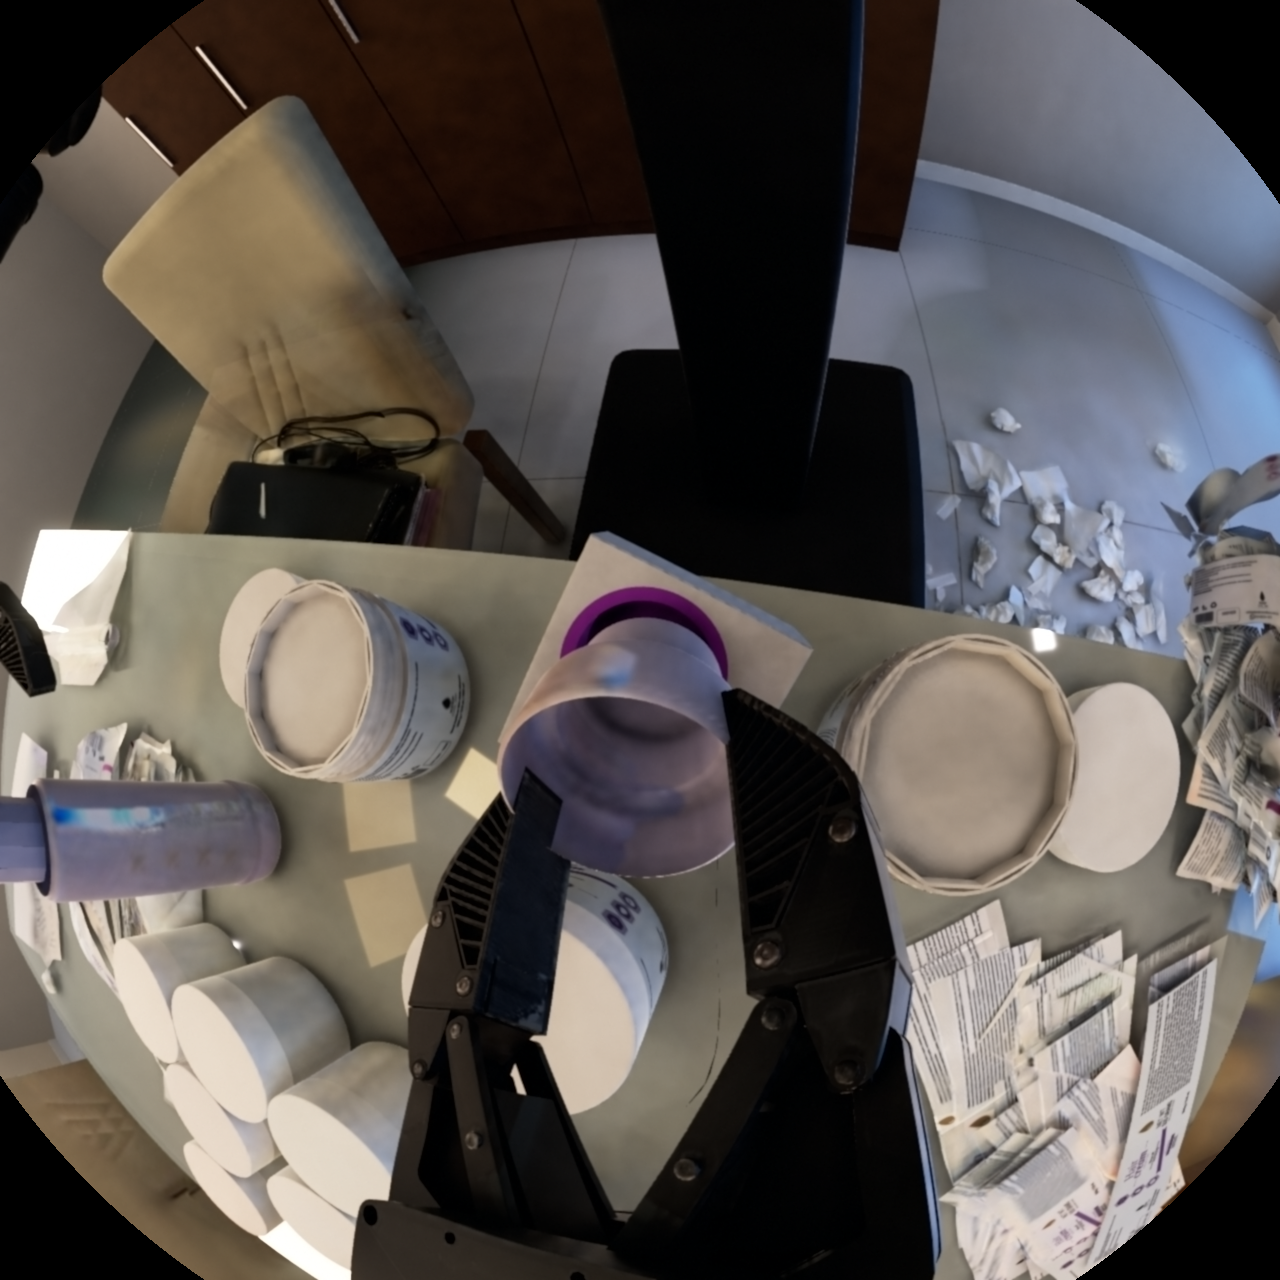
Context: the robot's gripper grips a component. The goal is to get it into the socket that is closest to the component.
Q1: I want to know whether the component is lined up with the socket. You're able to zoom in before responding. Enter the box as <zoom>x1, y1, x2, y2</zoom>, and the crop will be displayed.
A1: <zoom>520, 580, 890, 950</zoom>
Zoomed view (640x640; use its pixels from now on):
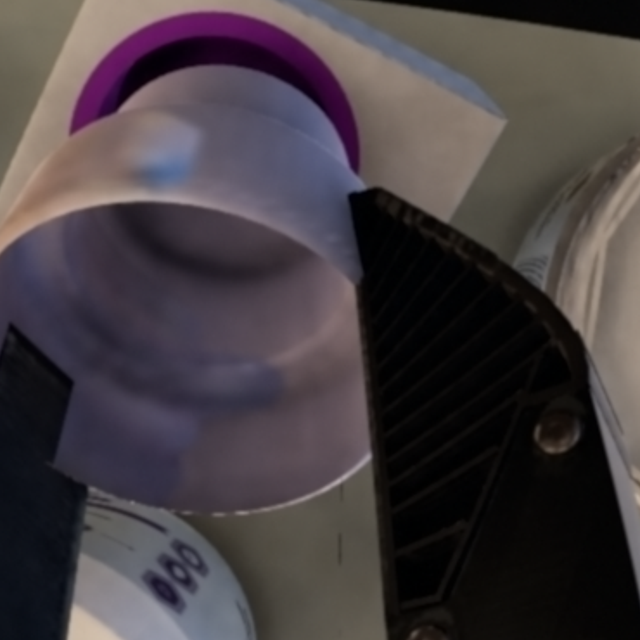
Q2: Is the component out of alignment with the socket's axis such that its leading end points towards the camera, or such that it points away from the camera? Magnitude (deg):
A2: 15.0° towards
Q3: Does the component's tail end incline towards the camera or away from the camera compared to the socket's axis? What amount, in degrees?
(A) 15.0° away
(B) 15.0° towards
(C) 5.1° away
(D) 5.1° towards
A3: A
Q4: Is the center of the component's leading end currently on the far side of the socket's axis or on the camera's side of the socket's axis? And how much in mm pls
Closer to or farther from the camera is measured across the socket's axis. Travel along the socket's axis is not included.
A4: 0.2 mm to the far side
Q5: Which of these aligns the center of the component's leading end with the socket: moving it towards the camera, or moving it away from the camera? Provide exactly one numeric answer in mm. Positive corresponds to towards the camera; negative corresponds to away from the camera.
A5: 0.2
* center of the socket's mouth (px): (212, 158)
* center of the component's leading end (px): (225, 171)
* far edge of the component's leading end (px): (198, 261)
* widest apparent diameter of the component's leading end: 238 px
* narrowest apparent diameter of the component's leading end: 201 px
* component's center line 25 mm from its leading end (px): (206, 250)
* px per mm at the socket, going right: 5.2
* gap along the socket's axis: 5.3 mm
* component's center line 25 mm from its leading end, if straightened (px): (213, 216)
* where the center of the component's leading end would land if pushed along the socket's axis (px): (227, 163)
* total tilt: 15.1°
